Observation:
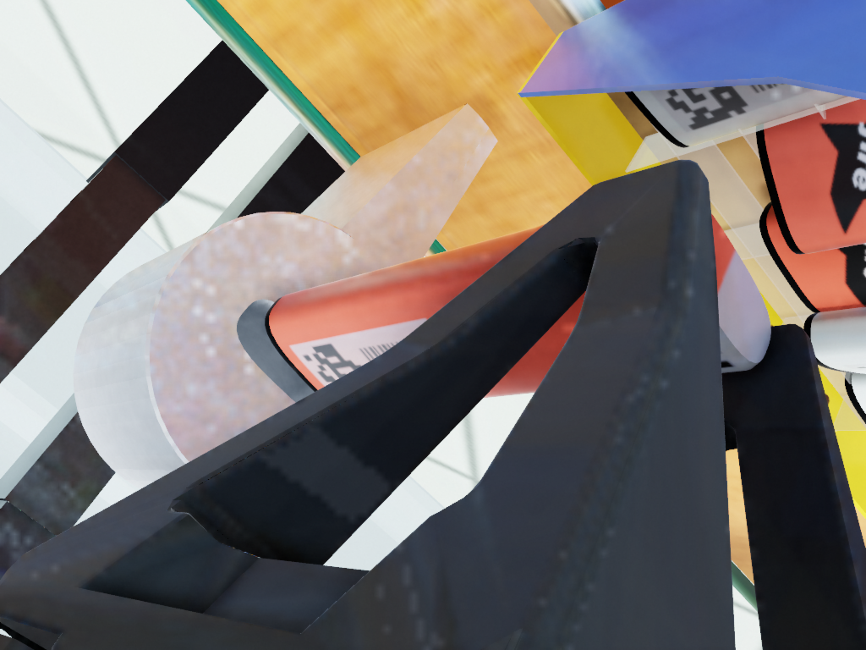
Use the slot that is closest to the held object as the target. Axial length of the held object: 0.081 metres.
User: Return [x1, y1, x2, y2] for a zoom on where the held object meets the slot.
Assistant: [190, 200, 460, 470]
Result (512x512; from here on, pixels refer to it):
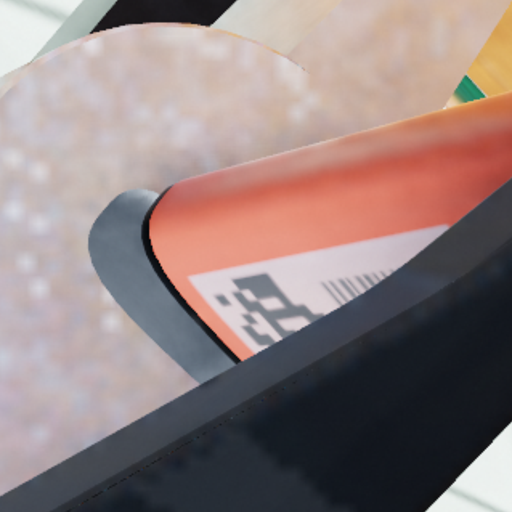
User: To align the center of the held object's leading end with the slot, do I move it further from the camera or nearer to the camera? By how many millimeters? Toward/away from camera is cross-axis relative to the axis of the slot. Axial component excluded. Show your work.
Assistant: Leading end at [238, 294], slot at [198, 301]
Gap along the axis ≈ 7.2 mm
Pushed straight in, it lands at [203, 301]
Its miss has a component of 5.3 px further from the camera
Scale that way ≈ 9.33 px/mm
Offset = 5.3 / 9.33 = 0.6 mm
Answer: Nearer, 0.6 mm
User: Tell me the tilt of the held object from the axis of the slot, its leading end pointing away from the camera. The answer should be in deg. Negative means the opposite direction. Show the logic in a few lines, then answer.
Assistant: Leading end at [238, 294]
20 mm back along its center line: [376, 269]
If it were straight, that would be at [350, 273]
The difference has a component of 27.3 px further from the camera
At about 9.98 px/mm, that's 27.3 / 9.98 = 2.7 mm
Its rear end leans asin(2.7 / 20) = 8° that way, so its leading end points nearer to the camera
Answer: -8
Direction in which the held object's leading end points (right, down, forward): [-0.67, 0.13, 0.73]
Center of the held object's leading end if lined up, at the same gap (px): [233, 295]
